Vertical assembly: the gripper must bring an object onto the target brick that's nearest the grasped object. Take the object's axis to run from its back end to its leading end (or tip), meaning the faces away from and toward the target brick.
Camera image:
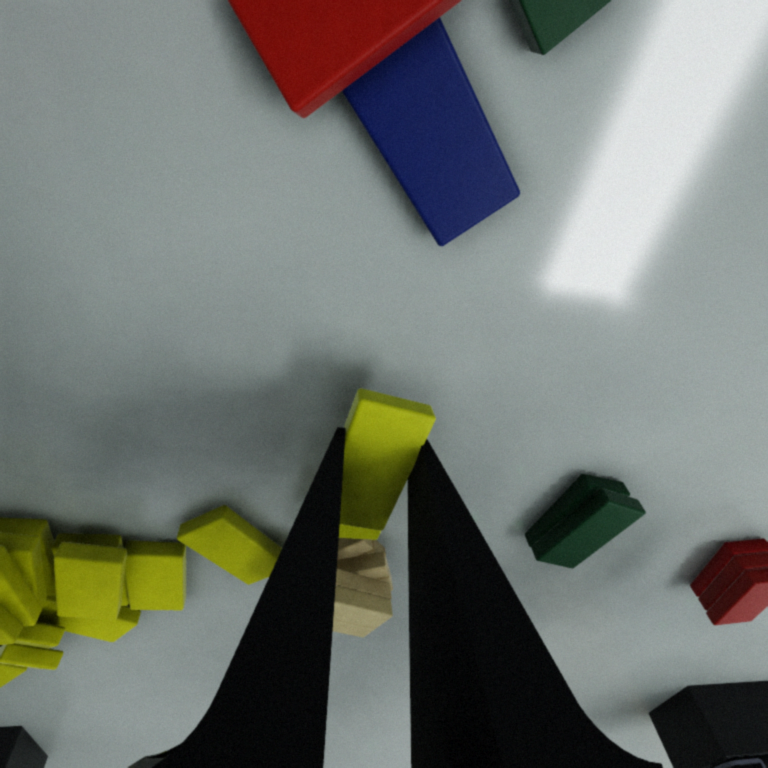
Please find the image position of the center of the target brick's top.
(362, 503)
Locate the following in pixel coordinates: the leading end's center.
(370, 456)
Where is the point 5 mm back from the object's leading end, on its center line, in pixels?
(372, 467)
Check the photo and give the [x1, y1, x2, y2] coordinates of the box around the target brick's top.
[319, 457, 412, 541]
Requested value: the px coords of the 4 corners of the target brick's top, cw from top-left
(344, 457), (412, 464), (378, 541), (319, 538)
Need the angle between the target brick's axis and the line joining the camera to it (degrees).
53.4°
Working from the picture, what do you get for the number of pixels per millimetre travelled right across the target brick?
3.0
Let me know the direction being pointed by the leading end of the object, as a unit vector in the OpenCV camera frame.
[-0.13, -0.49, 0.86]
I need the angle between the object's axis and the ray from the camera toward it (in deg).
38.6°
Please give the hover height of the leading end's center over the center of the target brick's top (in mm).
6 mm
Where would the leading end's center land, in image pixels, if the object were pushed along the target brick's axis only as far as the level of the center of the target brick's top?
(368, 442)
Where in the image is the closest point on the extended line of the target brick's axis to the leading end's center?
(364, 517)
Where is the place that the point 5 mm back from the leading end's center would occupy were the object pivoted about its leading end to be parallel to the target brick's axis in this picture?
(371, 469)
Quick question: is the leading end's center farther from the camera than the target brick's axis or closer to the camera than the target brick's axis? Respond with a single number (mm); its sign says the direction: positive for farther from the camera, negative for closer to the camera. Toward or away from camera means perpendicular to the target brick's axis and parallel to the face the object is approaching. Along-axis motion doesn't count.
-29
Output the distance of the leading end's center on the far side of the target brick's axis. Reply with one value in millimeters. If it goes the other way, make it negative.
-29
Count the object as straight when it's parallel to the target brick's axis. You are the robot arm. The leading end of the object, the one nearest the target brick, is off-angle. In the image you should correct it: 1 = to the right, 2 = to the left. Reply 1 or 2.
1
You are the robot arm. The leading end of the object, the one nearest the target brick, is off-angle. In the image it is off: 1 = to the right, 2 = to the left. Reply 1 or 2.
2
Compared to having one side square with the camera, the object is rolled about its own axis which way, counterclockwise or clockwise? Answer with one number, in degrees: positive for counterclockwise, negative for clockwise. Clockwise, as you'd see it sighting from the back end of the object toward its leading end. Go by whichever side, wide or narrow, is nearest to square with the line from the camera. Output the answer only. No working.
-26.2
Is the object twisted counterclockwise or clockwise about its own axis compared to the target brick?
clockwise
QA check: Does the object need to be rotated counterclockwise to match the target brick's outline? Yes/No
Yes
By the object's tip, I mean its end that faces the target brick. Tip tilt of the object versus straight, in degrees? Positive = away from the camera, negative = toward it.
+9.6°
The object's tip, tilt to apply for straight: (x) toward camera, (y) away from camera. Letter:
x
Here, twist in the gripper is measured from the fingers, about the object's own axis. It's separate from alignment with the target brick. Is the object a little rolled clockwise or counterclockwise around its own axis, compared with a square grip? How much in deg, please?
clockwise, 6.1°
